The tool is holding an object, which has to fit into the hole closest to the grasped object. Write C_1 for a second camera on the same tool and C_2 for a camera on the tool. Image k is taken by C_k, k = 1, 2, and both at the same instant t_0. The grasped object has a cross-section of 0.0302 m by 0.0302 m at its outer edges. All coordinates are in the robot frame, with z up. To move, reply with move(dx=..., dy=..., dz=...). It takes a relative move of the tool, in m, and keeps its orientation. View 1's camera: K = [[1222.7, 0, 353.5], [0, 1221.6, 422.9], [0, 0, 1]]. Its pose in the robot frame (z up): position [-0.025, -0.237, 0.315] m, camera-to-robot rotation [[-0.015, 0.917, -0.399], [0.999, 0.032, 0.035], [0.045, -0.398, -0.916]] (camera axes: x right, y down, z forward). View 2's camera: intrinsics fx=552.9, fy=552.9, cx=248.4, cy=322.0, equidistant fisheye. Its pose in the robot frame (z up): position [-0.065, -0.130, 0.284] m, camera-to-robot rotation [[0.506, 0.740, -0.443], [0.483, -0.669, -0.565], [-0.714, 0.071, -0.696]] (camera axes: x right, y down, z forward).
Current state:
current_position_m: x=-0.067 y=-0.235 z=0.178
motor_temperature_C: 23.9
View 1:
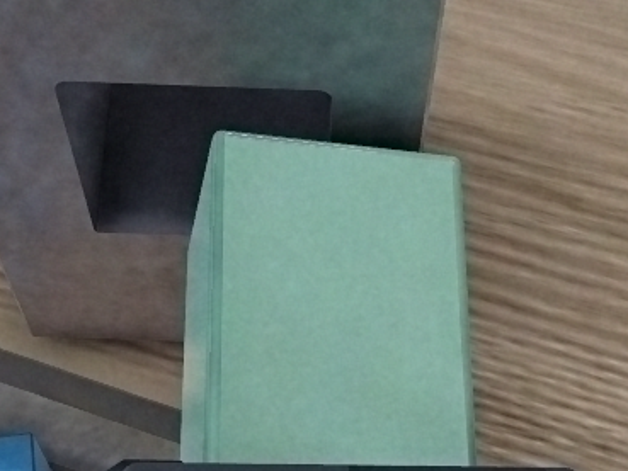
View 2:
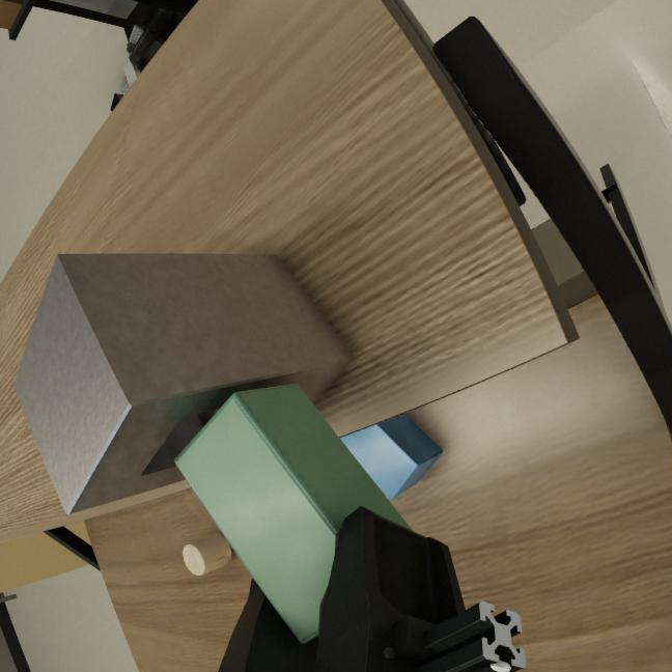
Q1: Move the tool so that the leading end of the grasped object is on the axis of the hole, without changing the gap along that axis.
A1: move(dx=0.000, dy=-0.015, dz=0.001)
